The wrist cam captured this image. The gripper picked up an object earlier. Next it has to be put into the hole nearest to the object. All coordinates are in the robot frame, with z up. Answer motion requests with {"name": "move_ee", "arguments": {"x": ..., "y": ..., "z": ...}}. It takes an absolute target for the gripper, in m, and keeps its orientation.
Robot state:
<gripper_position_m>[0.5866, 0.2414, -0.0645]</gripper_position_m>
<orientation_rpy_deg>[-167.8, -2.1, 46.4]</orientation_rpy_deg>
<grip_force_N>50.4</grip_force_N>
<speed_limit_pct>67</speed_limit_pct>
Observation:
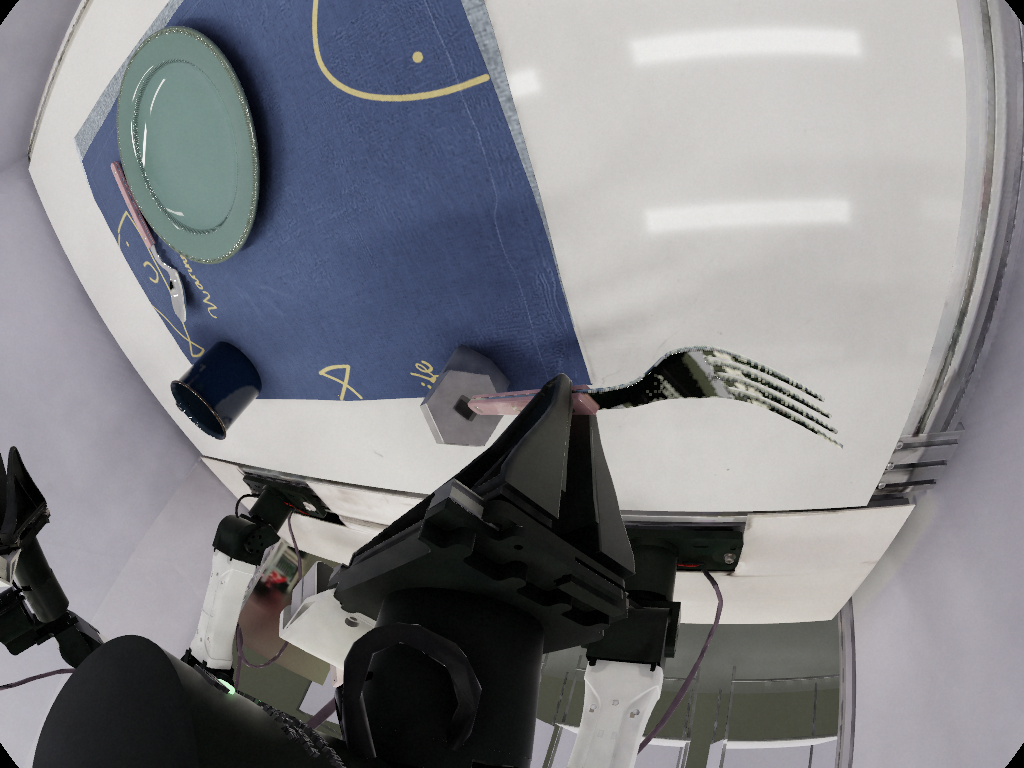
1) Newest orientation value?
[-167.8, -2.1, 46.4]
